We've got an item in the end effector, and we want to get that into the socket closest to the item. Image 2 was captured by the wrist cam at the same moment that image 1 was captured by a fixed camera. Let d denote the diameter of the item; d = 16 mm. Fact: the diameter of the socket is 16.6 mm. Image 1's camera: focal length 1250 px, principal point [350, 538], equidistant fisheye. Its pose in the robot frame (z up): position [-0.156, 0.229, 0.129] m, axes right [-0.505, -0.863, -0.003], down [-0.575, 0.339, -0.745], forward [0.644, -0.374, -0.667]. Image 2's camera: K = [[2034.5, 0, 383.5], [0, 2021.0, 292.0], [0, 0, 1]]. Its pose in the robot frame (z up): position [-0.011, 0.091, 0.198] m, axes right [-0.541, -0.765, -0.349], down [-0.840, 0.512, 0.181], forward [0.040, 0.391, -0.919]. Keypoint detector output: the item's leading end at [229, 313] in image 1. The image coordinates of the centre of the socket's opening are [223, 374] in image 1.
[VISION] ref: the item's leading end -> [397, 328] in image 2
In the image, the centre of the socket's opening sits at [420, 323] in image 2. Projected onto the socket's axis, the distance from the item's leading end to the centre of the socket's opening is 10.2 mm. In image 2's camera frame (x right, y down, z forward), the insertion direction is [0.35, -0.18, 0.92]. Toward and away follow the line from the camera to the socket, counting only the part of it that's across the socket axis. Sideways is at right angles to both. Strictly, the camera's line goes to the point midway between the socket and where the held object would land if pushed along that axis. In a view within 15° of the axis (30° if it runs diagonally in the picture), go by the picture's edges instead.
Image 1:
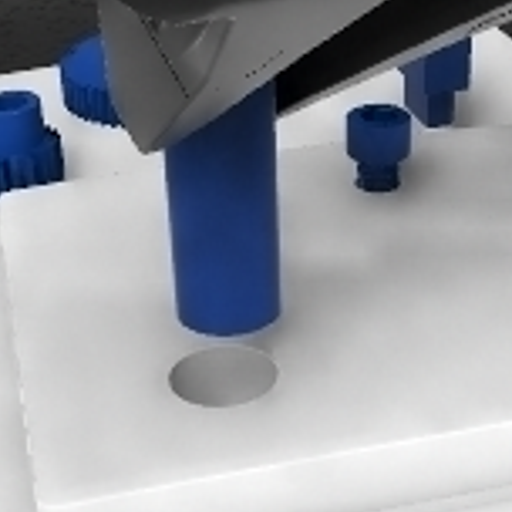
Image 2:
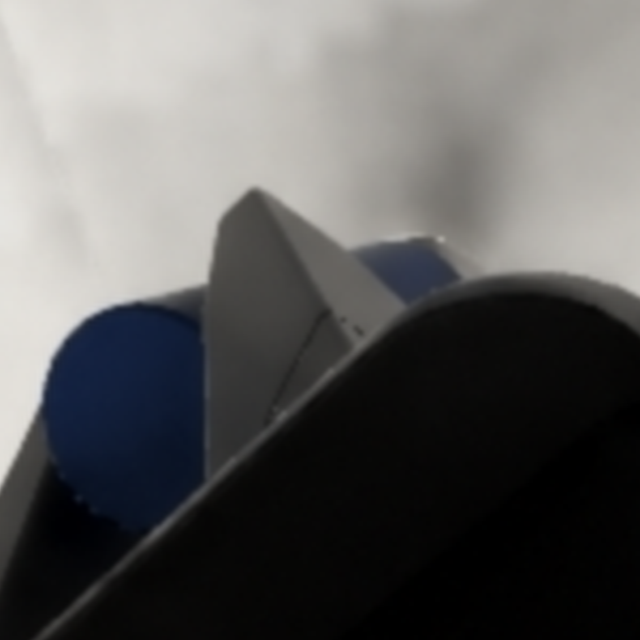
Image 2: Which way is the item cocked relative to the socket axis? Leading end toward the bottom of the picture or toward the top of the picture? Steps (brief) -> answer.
Leading end at [397, 328]
30 mm back along its center line: [259, 378]
If it were straight, that would be at [262, 405]
The difference has a component of 25.1 px toward the top of the picture
At about 13.04 px/mm, that's 25.1 / 13.04 = 1.9 mm
Its rear end leans asin(1.9 / 30) = 4° that way, so its leading end points toward the bottom of the picture
So: Down

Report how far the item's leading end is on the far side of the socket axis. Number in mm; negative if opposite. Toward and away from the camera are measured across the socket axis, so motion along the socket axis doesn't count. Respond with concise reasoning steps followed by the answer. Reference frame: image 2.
Image 2: leading end at [397, 328], socket at [420, 323]
Image 1: leading end at [229, 313], socket at [223, 374]
Let g be the gap along the axis, d the offset away from image 2's camera, and s the offset downward in image 2
s ≈ -0.7 mm
In image 2 it looks 2.1 mm out along the axis: 0.39 g + 0.92 d = 2.1
In image 1 it looks 9.2 mm out along the axis: 0.83 g - 0.19 d - 0.53 s = 9.2
Solving: g = 10.2 mm, d = -2.0 mm
So: -2.0
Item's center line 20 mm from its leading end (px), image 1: [222, 190]
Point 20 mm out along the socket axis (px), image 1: [214, 261]
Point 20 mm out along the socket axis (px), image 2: [343, 368]
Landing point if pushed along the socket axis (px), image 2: [434, 307]
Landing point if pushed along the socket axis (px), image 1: [233, 368]

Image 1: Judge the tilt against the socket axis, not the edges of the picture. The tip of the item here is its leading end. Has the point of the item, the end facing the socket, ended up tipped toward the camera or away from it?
Toward the camera

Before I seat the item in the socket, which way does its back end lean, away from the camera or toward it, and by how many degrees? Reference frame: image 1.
Away from the camera, by 4 degrees.
